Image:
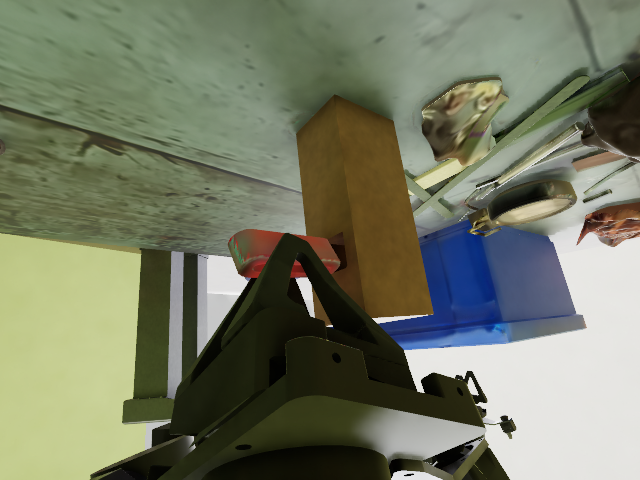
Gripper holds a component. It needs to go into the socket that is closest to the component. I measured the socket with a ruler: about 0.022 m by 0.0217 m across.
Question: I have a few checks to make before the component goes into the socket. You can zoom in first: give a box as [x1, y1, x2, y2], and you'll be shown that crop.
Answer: [230, 180, 370, 320]
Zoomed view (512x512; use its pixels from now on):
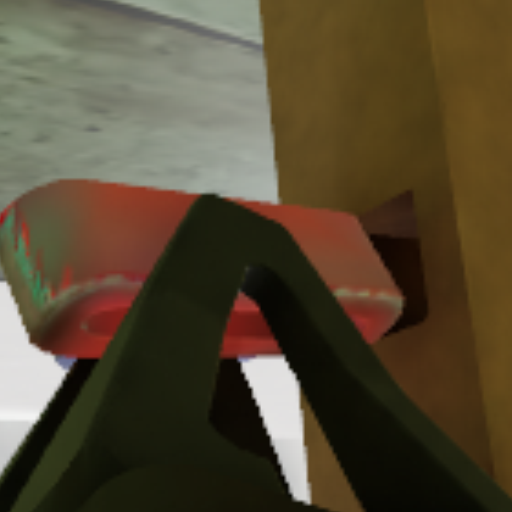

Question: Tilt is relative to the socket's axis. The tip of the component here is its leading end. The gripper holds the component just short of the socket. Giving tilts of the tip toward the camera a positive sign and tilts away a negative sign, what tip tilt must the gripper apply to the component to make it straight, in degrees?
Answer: +9°

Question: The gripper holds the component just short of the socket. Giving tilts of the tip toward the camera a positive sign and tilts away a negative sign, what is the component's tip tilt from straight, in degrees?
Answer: -9°

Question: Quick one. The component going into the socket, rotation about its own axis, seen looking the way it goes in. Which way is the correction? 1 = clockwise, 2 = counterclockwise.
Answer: 1

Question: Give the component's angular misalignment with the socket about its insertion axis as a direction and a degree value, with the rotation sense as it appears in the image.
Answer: anticlockwise 24 deg

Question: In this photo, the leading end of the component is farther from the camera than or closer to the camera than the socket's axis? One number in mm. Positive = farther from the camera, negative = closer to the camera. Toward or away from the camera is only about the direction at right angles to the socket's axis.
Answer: -0.2

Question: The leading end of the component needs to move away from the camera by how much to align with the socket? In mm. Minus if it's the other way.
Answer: 0.2

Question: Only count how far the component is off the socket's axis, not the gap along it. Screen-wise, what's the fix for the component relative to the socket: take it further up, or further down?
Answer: Take it further up on the screen.

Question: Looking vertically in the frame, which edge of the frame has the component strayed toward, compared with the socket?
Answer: The bottom edge

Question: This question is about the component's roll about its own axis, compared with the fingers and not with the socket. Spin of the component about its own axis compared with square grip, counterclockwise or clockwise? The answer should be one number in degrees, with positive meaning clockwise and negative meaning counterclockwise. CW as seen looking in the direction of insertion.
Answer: -1

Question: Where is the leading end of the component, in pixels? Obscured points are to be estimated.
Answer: [370, 288]

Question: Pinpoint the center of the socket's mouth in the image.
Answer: [377, 272]

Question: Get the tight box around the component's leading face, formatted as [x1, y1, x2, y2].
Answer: [330, 230, 412, 347]

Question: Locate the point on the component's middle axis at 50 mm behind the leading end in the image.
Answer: [120, 273]

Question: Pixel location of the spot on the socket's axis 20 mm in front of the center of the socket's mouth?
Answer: [277, 263]

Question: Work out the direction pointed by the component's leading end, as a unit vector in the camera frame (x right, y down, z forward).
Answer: [0.70, 0.08, 0.71]

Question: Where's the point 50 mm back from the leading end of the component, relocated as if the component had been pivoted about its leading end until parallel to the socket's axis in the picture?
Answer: [89, 266]

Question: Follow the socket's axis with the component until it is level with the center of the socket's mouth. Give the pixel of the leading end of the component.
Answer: [377, 289]
